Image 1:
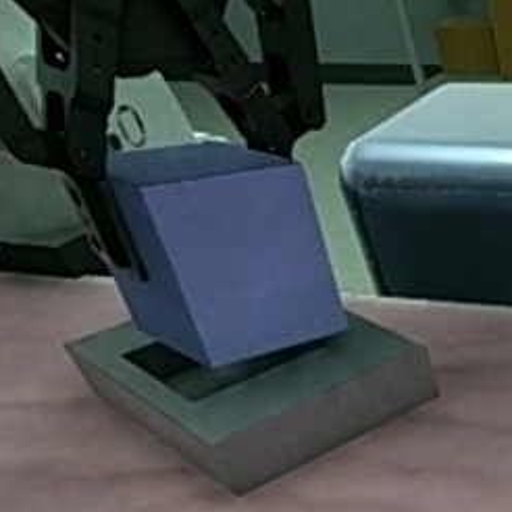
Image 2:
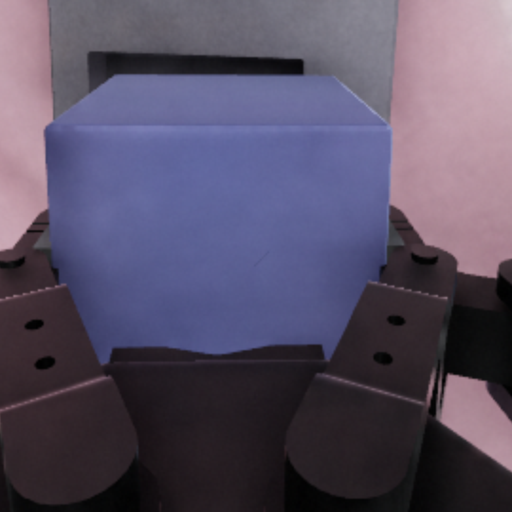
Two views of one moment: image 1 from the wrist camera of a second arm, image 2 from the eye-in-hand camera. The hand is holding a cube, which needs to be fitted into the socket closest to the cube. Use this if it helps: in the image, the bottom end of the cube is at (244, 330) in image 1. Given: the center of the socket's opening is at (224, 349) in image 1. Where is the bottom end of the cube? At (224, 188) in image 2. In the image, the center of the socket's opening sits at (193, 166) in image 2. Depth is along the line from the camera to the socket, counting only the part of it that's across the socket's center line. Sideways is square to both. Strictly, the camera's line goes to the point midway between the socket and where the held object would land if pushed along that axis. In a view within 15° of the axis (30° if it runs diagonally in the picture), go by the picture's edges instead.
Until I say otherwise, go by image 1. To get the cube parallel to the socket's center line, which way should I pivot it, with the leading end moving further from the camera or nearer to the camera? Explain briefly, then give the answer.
If it were straight, the cube would be seen about 69° from end-on
It's seen about 73° from end-on
Its rear end leans 73 - 69 = 4° further from the camera, so its leading end points nearer to the camera
Answer: Further
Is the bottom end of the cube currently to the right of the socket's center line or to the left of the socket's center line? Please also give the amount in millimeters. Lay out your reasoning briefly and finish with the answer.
Leading end at (244, 330), socket at (224, 349)
Gap along the axis ≈ 6.3 mm
Pushed straight in, it lands at (250, 343)
Its miss has a component of 26.5 px to the right
Scale that way ≈ 2.26 px/mm
Offset = 26.5 / 2.26 = 11.7 mm
Answer: Right, 11.7 mm
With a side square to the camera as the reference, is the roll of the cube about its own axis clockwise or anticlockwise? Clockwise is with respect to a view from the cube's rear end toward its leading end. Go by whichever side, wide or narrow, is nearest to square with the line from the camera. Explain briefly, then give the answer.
Across its leading end, its midline runs from (172, 349) to (309, 313)
Square to the camera, that would run from (164, 341) to (319, 320)
So it's rolled about 22° anticlockwise
Answer: Anticlockwise
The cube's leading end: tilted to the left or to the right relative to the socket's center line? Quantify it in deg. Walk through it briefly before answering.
Leading end at (244, 330)
50 mm back along its center line: (200, 209)
If it were straight, that would be at (188, 212)
The difference has a component of 12.5 px to the right
At about 2.53 px/mm, that's 12.5 / 2.53 = 4.9 mm
Its rear end leans asin(4.9 / 50) = 6° that way, so its leading end points to the left
Answer: Left, 6°
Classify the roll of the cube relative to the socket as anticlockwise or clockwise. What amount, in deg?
Anticlockwise, 1°
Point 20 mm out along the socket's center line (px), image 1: (203, 306)
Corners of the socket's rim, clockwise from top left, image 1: (119, 355), (251, 304), (329, 344), (192, 403)
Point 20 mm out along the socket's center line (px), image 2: (181, 188)
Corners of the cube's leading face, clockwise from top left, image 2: (113, 74), (335, 74), (327, 293), (120, 294)
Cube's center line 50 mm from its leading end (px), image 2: (221, 260)
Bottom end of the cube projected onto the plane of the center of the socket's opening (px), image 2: (227, 181)
